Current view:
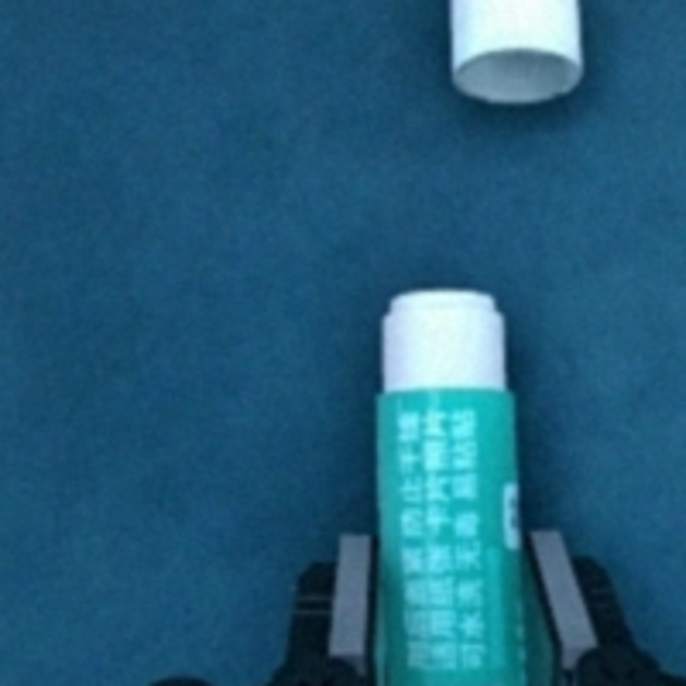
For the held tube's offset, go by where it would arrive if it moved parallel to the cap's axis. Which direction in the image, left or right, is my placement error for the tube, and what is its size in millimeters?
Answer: Left, 15.0 mm
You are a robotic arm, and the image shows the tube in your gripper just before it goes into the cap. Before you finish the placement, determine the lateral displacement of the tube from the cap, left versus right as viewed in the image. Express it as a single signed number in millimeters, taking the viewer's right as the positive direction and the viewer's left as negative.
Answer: -15.0 mm
